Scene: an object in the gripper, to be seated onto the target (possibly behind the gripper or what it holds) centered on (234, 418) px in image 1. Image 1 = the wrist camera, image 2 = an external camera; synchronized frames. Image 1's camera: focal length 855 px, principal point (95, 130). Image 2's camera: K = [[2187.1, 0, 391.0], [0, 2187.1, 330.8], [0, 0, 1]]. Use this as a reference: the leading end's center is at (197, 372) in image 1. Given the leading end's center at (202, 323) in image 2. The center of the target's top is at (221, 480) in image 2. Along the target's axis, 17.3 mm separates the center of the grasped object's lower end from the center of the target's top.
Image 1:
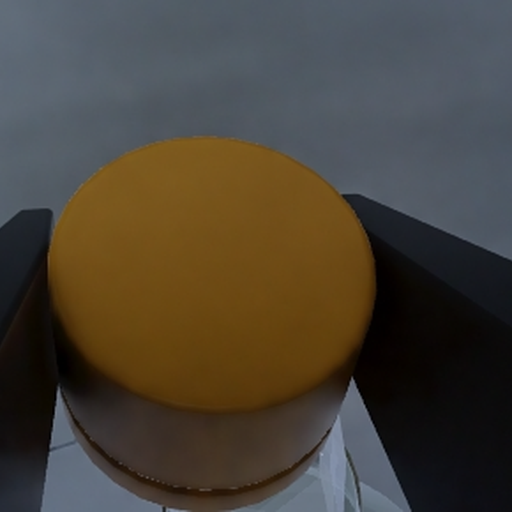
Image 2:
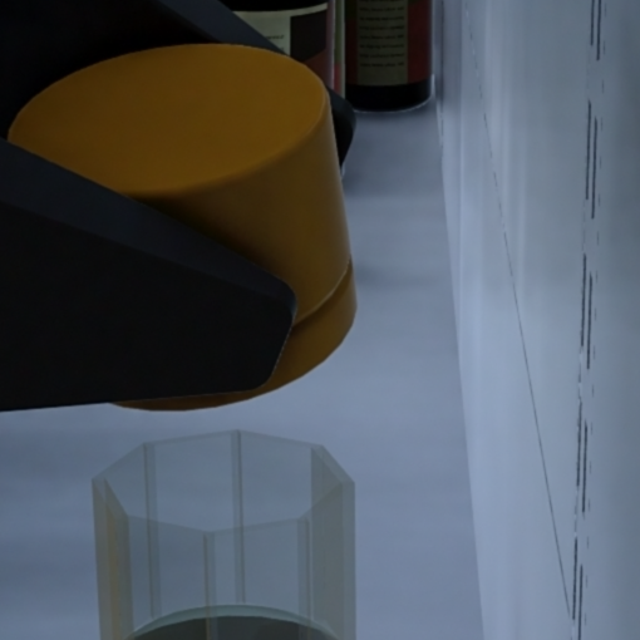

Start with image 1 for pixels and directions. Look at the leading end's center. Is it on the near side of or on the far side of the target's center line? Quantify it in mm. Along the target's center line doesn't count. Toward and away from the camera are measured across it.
1.7 mm to the near side
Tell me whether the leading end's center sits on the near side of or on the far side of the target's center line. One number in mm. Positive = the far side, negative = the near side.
-1.7
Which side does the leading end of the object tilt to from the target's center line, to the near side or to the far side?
Far side
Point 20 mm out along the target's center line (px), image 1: (208, 342)
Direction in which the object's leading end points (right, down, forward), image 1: [0.04, 0.67, 0.74]
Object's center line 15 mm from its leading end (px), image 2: (180, 202)
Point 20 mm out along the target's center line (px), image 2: (216, 307)
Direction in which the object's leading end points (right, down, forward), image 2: [0.10, 0.84, 0.54]
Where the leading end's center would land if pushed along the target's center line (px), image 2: (207, 471)
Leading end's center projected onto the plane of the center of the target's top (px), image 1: (220, 435)
